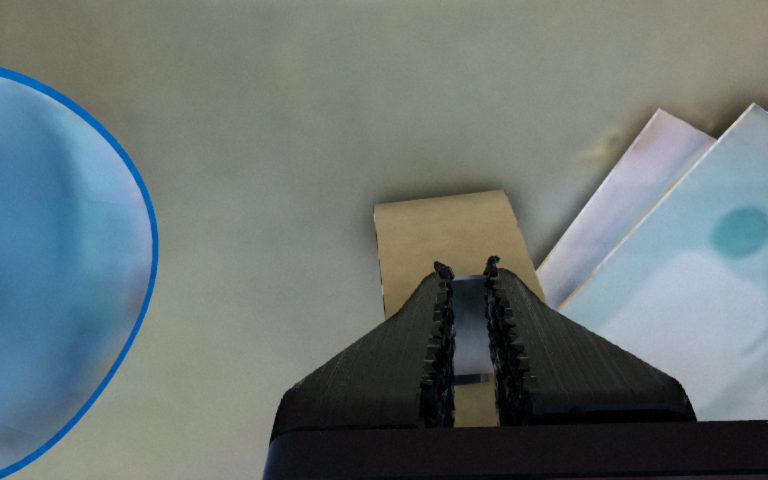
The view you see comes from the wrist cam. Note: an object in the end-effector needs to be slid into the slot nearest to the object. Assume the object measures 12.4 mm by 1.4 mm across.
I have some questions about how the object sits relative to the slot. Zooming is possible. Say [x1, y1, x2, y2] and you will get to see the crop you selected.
[380, 200, 590, 410]
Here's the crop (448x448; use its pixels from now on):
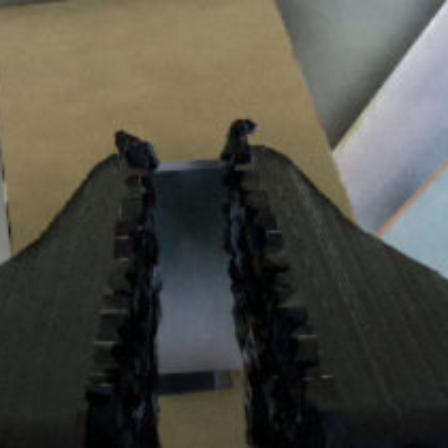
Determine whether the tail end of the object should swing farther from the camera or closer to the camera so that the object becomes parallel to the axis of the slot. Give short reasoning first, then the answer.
If it were straight, the object would be seen about 48° from end-on
It's seen about 41° from end-on
Its tail end leans 48 - 41 = 7° closer to the camera, so its leading end points farther from the camera
=> farther
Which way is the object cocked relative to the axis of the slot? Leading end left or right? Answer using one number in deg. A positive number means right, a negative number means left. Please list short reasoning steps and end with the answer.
Leading end at [200, 367]
30 mm back along its center line: [191, 172]
If it were straight, that would be at [189, 151]
The difference has a component of 0.0 px right
At about 9.75 px/mm, that's 0.0 / 9.75 = 0.0 mm
Its tail end leans asin(0.0 / 30) = 0° that way
=> 0
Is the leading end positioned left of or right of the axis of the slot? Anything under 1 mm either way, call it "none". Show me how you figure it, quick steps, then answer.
Leading end at [200, 367], slot at [153, 384]
Gap along the axis ≈ 2.4 mm
Pushed straight in, it lands at [201, 383]
Its miss has a component of 47.4 px right
Scale that way ≈ 8.84 px/mm
Offset = 47.4 / 8.84 = 5.4 mm
=> right
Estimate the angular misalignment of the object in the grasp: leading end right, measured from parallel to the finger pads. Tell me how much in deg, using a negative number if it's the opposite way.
0
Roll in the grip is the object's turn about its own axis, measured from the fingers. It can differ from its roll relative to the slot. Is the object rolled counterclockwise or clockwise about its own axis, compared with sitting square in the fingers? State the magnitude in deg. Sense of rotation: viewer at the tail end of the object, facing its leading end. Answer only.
counterclockwise, 2°
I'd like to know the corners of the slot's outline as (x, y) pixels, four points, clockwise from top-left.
[88, 381], [214, 366], [219, 387], [91, 402]
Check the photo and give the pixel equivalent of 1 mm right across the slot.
8.8
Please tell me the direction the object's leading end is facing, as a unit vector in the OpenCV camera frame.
[0.10, 0.76, 0.64]
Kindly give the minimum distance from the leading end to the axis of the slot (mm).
5.4 mm
